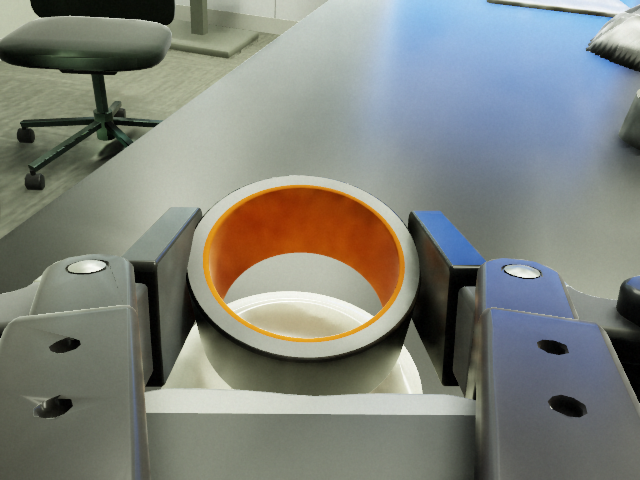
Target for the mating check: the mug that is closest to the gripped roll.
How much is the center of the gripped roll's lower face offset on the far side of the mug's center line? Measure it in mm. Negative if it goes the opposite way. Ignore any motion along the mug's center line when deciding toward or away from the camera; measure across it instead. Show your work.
Lower end at (302, 316), mug at (295, 367)
Gap along the axis ≈ 9.2 mm
Pushed straight on, it lands at (300, 345)
Its miss has a component of 22.6 px away from the camera
Scale that way ≈ 3.17 px/mm
Offset = 22.6 / 3.17 = 7.1 mm
=> 7.1
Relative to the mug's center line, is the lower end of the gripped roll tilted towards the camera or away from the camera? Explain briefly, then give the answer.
Lower end at (302, 316)
20 mm back along its center line: (308, 263)
If it were straight, that would be at (309, 245)
The difference has a component of 15.2 px towards the camera
At about 2.84 px/mm, that's 15.2 / 2.84 = 5.4 mm
Its upper end leans asin(5.4 / 20) = 16° that way, so its lower end points away from the camera
=> away
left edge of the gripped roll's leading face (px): (200, 308)
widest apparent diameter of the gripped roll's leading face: 205 px
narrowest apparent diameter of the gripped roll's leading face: 173 px
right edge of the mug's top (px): (413, 377)
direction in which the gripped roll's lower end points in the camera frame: [-0.08, 0.65, 0.76]
